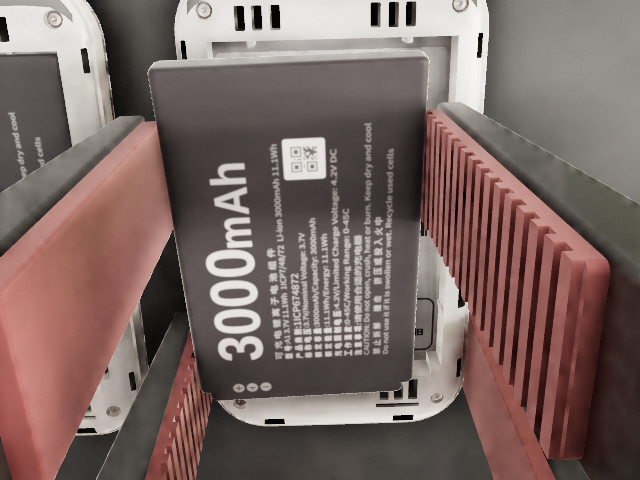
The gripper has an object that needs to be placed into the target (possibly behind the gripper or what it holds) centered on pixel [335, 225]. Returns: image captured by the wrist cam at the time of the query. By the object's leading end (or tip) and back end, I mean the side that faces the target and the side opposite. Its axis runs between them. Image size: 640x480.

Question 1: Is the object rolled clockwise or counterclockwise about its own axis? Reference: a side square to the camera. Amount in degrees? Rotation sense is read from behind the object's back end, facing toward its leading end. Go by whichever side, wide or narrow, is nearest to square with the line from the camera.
1° counterclockwise

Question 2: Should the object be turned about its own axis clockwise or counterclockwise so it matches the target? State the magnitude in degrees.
1° clockwise

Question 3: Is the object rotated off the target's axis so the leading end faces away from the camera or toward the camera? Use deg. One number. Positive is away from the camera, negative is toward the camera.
-8

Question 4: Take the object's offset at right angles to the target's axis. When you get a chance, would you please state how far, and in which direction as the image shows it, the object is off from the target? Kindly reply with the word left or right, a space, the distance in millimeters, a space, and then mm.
left 8.0 mm

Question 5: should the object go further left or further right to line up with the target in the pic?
further right
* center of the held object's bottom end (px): x=299, y=238
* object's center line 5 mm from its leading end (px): x=299, y=251
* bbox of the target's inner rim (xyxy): [204, 33, 460, 381]
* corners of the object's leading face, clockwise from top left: x=152, y=59, x=424, y=47, x=408, y=371, x=204, y=383
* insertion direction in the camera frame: [-0.02, -0.37, 0.93]
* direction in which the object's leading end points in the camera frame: [-0.05, -0.50, 0.87]
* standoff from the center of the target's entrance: 6.8 mm
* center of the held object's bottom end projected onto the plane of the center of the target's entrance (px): x=299, y=227
